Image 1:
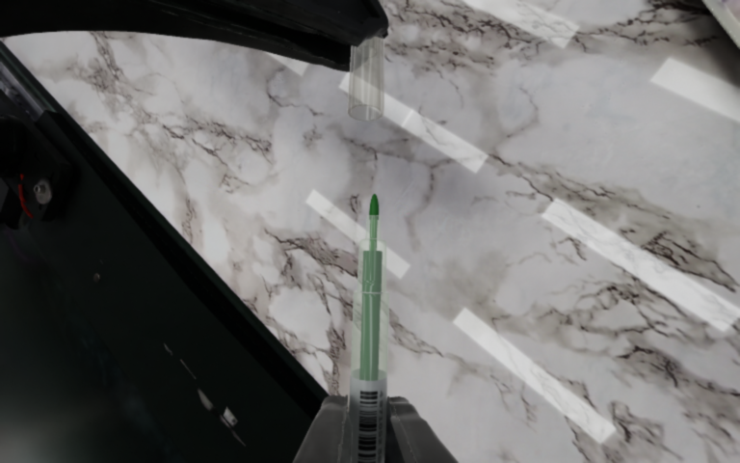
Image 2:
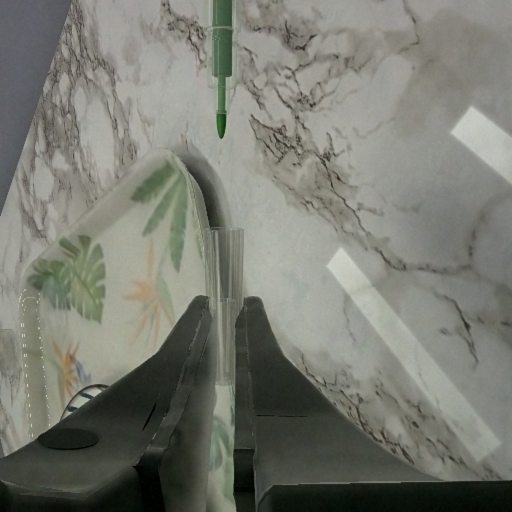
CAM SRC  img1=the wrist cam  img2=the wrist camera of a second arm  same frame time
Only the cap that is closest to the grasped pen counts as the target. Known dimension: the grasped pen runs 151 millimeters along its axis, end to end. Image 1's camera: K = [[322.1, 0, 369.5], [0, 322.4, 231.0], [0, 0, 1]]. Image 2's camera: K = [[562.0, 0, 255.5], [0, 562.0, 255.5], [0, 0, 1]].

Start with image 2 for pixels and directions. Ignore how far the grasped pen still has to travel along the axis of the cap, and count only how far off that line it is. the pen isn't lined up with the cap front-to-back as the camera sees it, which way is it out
back, away from the camera

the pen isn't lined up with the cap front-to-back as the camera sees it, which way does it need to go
forward, toward the camera

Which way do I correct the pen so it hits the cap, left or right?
right
